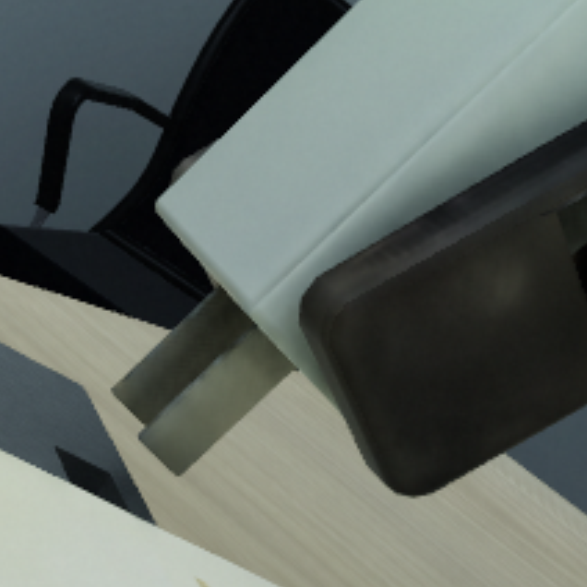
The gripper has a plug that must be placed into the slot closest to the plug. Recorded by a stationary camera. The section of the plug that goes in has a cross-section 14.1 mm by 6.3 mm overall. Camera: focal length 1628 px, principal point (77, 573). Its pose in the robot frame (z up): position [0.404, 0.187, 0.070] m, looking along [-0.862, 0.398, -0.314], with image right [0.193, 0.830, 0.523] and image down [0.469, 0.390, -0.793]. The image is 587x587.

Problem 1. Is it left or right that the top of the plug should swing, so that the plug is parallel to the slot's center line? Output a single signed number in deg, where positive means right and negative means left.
-13
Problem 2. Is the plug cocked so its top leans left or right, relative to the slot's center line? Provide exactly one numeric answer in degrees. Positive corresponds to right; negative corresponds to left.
+13
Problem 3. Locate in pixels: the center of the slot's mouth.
(96, 489)
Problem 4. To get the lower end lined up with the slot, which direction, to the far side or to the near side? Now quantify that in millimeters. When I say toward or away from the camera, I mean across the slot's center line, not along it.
0.3 mm to the far side
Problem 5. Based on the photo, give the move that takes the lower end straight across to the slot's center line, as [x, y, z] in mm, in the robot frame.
[-0.6, -0.7, 0.0]
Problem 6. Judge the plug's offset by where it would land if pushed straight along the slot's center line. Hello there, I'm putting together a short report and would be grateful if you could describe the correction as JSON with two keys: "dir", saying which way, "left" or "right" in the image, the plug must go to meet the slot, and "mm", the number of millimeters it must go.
{"dir": "left", "mm": 0.9}
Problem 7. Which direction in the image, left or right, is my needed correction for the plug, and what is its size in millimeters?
Left, 0.9 mm
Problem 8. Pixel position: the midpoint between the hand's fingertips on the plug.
(257, 327)
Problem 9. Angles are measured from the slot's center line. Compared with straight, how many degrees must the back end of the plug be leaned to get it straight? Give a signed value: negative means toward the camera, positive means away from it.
-7°
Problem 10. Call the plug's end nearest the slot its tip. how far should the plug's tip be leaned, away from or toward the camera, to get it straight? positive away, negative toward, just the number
+7°
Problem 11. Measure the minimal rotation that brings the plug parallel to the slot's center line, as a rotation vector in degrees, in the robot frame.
[15, 1, 0]
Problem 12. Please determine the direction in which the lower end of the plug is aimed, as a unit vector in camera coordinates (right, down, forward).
[-0.72, 0.67, 0.19]
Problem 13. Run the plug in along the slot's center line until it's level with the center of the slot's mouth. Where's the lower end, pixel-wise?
(102, 494)
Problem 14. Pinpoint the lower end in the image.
(142, 433)
